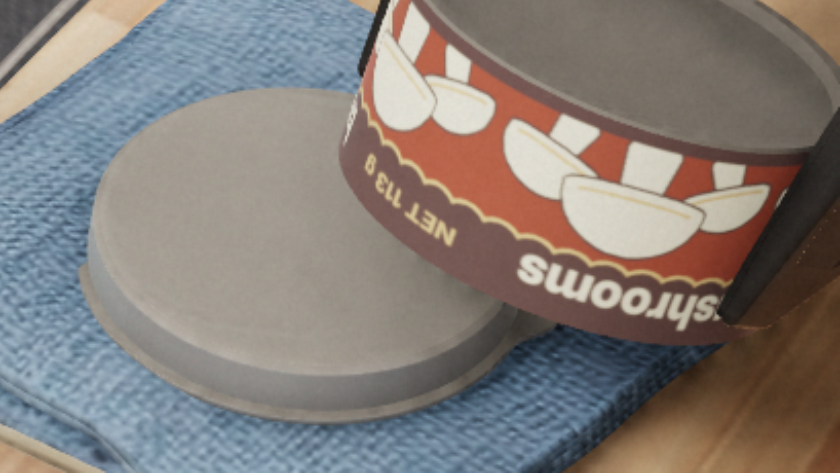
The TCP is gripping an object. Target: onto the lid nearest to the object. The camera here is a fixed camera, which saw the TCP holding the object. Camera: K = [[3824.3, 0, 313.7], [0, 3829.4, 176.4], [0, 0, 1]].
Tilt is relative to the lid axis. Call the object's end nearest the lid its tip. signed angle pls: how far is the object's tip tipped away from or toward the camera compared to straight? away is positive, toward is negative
-15.8°
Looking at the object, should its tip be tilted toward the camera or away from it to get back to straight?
away
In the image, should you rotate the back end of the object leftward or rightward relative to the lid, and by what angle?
Leftward, 11.5°
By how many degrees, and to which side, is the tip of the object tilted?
11.5° to the left
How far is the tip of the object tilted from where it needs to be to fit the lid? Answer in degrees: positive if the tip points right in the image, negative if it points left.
-11.5°
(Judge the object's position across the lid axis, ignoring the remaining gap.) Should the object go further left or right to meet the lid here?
left
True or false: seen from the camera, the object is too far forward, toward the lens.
True
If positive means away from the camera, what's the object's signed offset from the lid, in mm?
-7 mm
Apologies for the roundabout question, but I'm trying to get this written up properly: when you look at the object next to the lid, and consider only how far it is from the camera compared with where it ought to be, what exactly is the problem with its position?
It's too close to the camera
